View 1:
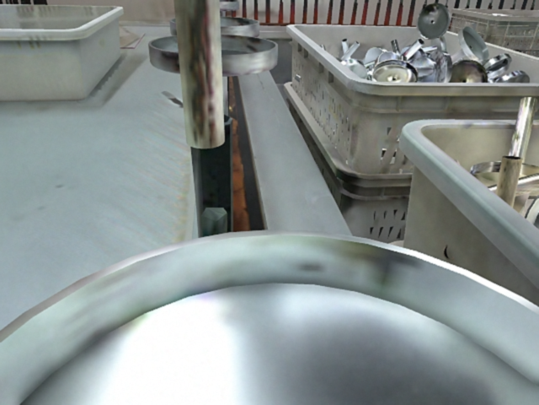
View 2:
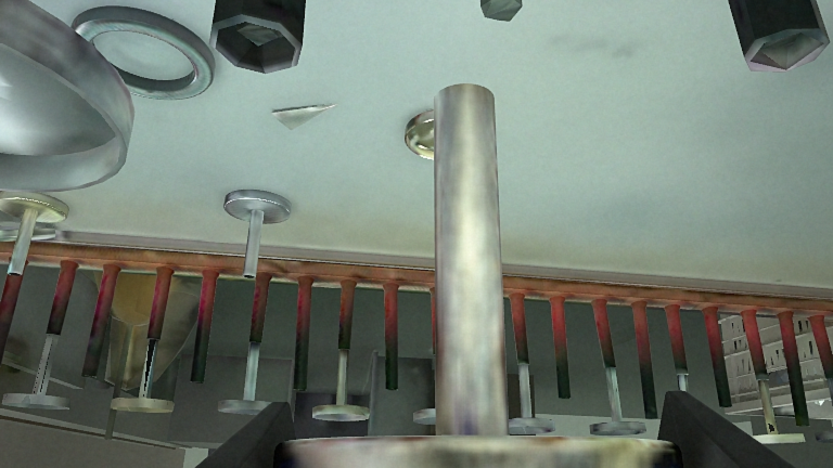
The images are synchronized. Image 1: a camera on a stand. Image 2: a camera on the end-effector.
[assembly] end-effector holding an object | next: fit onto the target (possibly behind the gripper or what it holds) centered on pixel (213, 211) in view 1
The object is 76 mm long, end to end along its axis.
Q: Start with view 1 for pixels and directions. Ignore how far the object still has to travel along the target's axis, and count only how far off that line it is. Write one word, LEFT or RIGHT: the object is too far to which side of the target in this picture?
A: LEFT
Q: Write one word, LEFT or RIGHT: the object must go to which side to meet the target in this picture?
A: RIGHT
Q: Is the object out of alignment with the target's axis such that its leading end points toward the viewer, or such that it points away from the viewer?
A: Away
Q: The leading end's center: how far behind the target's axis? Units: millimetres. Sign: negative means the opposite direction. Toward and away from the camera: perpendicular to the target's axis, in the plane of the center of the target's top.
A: 7.8
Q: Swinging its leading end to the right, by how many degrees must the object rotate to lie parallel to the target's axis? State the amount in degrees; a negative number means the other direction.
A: -1
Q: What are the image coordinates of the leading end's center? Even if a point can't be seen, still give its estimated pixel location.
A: [205, 141]
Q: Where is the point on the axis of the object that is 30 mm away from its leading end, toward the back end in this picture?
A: [199, 43]
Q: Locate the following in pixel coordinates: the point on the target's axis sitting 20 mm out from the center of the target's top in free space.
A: [211, 156]
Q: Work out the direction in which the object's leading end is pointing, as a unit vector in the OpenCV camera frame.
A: [-0.02, 0.86, 0.52]
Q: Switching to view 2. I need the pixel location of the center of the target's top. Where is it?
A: [501, 10]
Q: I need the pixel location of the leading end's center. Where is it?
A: [463, 100]
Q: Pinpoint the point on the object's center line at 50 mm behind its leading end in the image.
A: [470, 345]
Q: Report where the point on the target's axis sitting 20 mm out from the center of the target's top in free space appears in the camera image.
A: [502, 89]
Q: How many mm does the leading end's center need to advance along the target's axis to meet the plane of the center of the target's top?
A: 22.3 mm
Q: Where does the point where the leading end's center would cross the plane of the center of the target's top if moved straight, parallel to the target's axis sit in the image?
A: [464, 11]
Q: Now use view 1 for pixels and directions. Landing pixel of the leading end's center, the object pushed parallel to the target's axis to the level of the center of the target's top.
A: [208, 200]
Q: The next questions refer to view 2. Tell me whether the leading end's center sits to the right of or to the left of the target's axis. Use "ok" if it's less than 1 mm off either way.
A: Left
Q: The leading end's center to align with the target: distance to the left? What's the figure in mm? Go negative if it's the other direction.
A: -7.9
